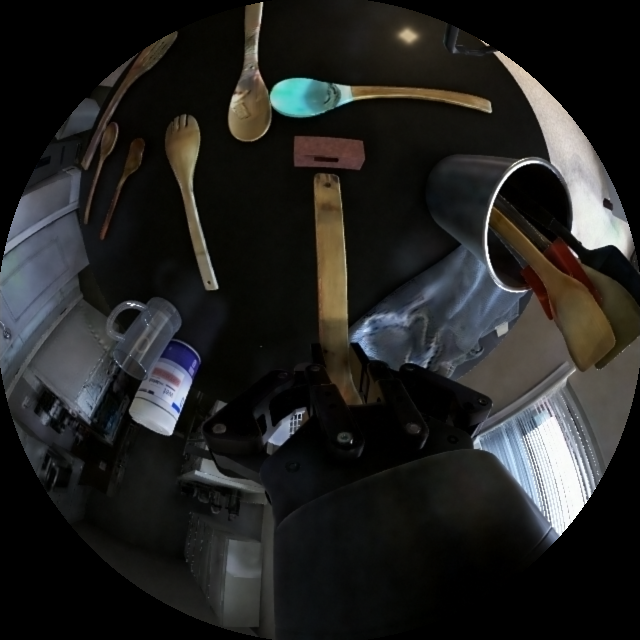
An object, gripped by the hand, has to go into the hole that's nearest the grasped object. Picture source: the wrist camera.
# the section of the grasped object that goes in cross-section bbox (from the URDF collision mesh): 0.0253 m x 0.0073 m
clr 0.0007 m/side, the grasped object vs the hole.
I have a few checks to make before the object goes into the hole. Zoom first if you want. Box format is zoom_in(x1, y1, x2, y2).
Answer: zoom_in(240, 130, 390, 280)
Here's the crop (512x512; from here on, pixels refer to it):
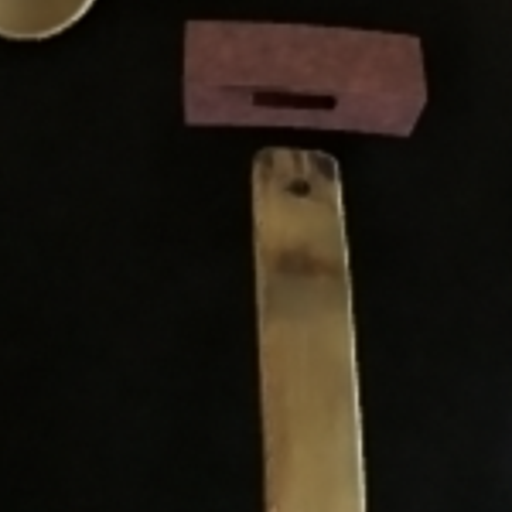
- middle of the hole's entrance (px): (294, 101)
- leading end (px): (295, 153)
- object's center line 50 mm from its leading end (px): (302, 282)
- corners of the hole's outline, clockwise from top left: (251, 91), (339, 96), (335, 111), (249, 107)
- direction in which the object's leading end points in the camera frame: [-0.02, -0.99, 0.15]
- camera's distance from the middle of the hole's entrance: 25.2 cm
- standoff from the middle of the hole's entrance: 21 mm
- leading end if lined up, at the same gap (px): (295, 153)
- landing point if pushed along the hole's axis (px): (293, 101)
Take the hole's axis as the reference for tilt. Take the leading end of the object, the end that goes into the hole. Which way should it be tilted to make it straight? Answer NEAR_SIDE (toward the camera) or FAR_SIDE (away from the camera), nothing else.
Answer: NEAR_SIDE
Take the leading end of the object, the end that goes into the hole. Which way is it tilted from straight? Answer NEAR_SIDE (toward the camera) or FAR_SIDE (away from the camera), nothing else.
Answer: FAR_SIDE
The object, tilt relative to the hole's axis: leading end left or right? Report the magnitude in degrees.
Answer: left, 1 deg
